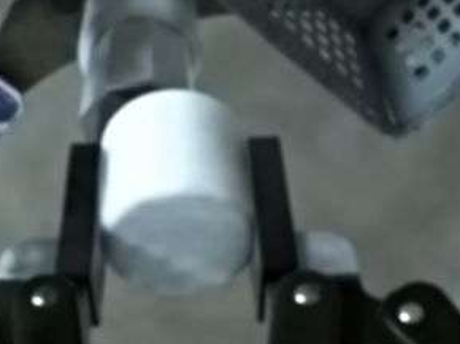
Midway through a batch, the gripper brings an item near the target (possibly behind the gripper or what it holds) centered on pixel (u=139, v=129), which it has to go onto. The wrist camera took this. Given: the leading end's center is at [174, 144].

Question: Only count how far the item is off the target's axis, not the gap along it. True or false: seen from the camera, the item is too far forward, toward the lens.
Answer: False

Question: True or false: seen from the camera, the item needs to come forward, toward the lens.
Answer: True

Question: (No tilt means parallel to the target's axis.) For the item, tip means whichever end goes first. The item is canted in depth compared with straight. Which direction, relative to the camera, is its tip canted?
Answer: Toward the camera

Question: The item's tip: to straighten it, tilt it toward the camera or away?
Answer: Away, by 3°.
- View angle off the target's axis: 35°
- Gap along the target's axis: 2.9 mm
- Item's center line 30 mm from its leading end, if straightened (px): [178, 228]
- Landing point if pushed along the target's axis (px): [173, 137]
